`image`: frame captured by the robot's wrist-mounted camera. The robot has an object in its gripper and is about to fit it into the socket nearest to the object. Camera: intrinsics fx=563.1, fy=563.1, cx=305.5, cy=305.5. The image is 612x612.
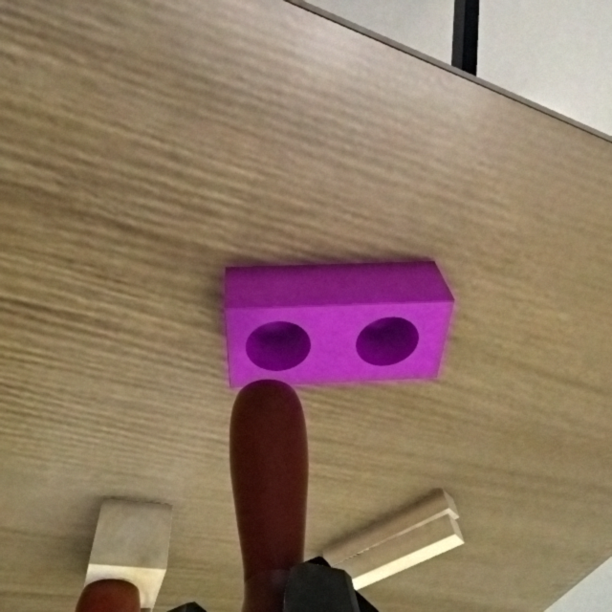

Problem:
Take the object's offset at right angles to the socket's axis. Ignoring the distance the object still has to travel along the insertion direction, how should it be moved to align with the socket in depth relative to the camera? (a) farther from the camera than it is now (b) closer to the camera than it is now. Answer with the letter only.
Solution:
a

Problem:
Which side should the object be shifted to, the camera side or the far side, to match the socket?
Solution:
The far side, 3.0 mm.

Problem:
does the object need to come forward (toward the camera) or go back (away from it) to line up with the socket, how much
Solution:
back, 3.0 mm

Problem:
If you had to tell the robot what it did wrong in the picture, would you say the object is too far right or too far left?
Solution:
I'd say it's too far left.

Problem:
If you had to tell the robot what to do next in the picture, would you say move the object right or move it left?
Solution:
I'd say move it right.

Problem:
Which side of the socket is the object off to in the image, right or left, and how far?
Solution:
Left, 4.3 mm
